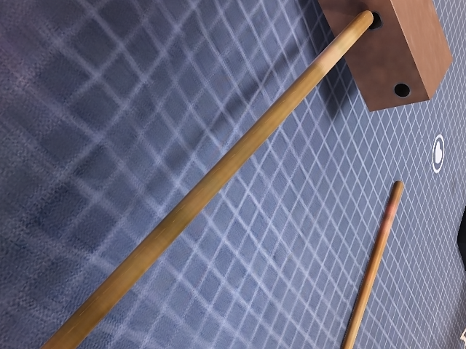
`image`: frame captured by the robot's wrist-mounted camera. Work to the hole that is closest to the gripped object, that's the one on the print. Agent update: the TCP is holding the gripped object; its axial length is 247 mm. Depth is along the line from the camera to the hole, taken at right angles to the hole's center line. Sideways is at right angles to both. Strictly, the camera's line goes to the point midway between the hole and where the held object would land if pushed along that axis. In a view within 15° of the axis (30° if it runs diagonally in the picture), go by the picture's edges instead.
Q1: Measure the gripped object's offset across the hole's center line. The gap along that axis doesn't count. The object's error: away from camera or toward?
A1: Toward the camera.

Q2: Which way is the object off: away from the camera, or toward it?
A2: toward

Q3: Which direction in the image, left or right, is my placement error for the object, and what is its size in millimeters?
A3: Left, 3.5 mm

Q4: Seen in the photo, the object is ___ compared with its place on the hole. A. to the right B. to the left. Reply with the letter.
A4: B
